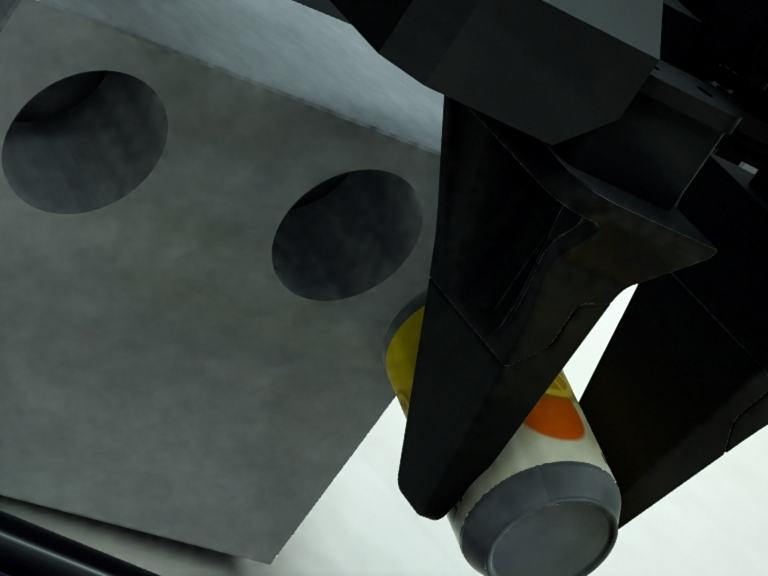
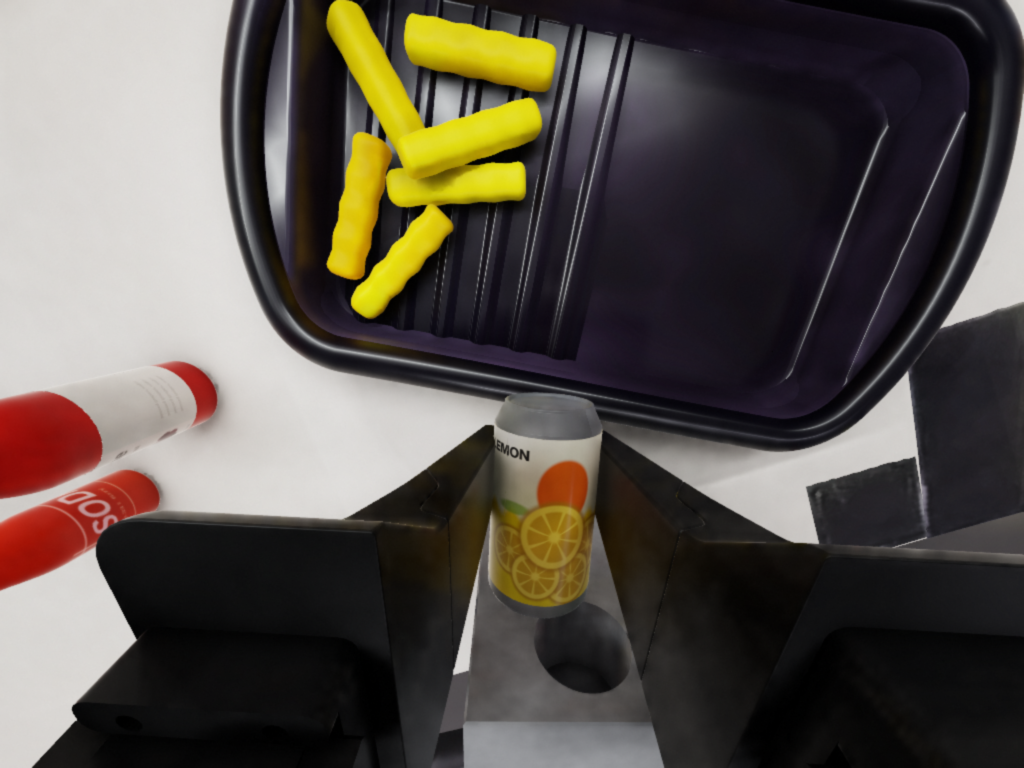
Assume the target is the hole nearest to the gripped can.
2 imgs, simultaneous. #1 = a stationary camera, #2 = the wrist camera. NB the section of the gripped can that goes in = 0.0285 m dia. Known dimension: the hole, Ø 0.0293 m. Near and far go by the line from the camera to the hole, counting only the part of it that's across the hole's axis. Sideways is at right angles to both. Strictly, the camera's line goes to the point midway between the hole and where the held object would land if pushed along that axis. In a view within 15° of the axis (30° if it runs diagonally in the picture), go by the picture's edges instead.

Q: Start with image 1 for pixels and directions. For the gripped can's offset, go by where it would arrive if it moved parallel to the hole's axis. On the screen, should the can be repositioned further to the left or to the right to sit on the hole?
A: It should be repositioned further to the left.

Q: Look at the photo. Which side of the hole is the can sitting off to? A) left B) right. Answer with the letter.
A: B

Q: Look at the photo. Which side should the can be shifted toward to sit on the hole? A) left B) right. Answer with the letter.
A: A

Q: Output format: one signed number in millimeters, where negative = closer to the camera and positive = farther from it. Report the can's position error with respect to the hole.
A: 12

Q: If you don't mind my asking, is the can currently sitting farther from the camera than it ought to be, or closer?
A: farther

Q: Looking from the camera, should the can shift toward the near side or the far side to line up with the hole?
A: Near side

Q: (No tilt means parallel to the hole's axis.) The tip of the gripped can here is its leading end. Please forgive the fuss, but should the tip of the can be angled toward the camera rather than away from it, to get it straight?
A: No

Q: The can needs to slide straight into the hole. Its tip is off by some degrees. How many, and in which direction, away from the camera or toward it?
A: 1.8 degrees, toward the camera.

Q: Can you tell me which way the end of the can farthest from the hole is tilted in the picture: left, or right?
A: Left

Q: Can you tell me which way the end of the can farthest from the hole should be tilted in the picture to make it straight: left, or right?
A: Right
